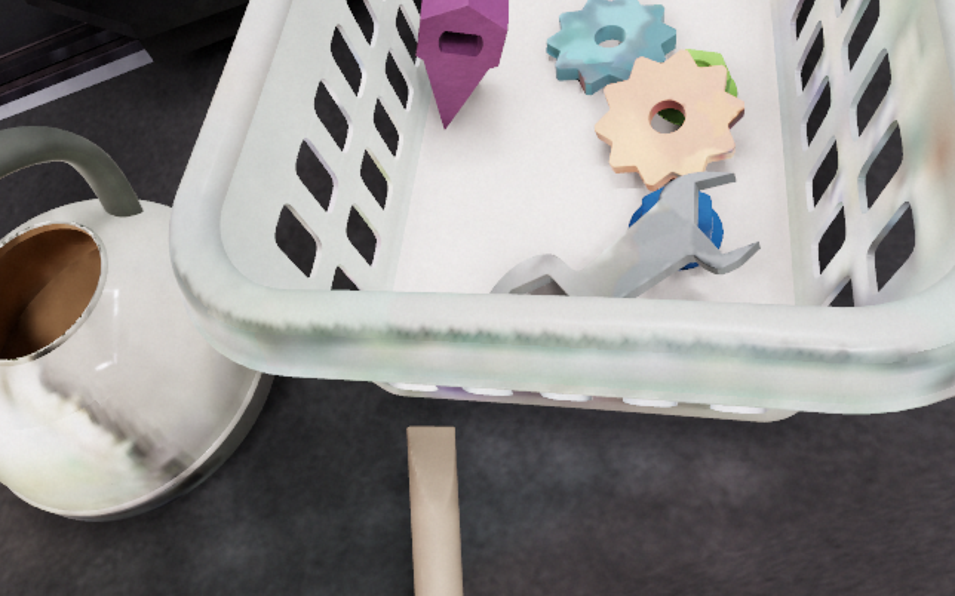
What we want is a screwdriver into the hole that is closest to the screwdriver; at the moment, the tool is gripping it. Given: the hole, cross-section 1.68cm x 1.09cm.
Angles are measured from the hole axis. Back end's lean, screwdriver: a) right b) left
a

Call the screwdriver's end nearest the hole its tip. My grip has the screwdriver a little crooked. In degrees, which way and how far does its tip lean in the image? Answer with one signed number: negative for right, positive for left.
7°

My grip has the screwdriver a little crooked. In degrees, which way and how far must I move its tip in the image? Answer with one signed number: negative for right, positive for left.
-7°

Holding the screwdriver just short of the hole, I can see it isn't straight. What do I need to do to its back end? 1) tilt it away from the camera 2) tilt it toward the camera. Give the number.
1

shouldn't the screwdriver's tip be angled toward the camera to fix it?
yes

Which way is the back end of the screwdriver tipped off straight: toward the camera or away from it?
The back end is tipped toward the camera.

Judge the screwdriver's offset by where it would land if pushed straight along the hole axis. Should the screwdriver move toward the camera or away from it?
away
